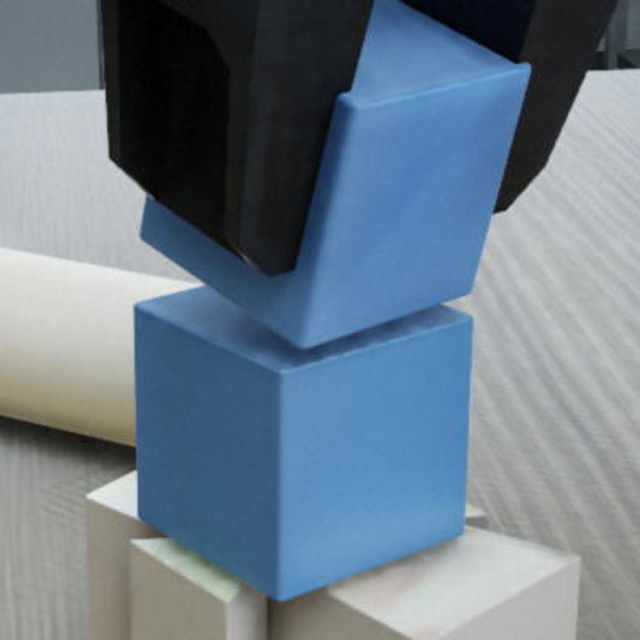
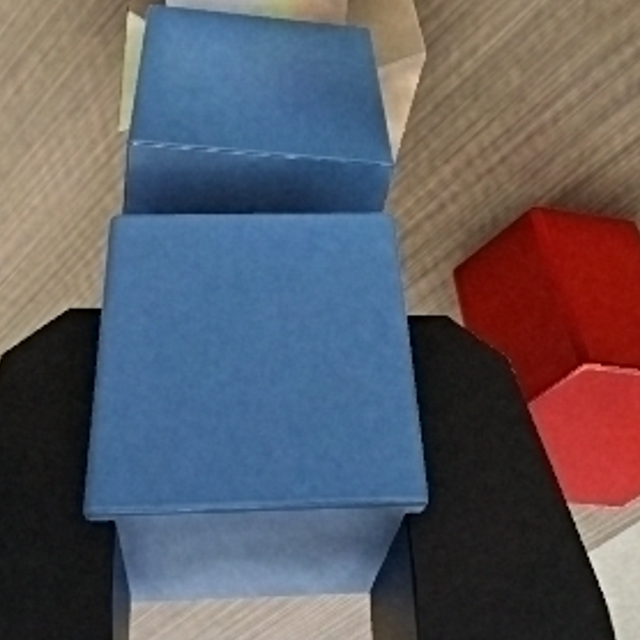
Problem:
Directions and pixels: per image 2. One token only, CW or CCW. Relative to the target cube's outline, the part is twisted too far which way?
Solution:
CCW

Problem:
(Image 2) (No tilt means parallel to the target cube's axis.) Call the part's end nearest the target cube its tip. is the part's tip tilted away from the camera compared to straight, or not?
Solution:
no
